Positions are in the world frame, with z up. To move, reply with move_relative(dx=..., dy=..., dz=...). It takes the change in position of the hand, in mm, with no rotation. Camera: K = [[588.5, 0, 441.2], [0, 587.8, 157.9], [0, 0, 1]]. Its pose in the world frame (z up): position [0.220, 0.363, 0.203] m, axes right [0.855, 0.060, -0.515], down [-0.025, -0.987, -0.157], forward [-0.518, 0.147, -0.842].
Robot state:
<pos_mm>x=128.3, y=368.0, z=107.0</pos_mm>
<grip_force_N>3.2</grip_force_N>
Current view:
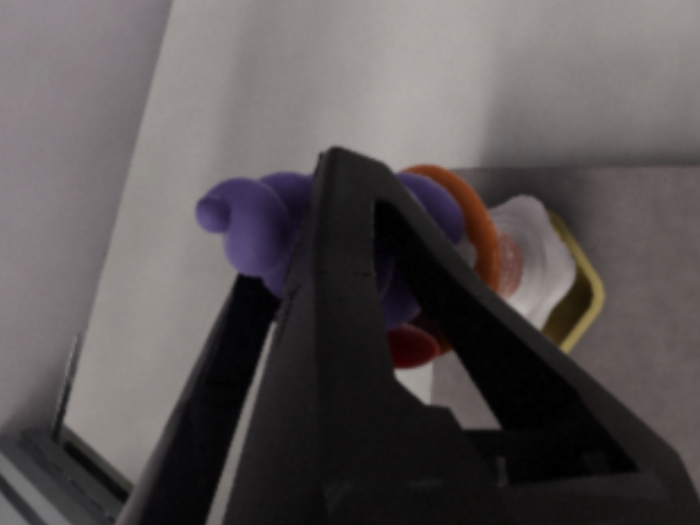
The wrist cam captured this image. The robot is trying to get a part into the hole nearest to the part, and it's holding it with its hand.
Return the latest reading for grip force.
3.2 N

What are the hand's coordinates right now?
x=128.3, y=368.0, z=107.0

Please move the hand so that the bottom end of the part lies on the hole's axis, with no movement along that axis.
move_relative(dx=0.4, dy=-6.7, dz=0.0)

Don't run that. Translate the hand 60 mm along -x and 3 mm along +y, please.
move_relative(dx=-60.0, dy=3.0, dz=0.0)
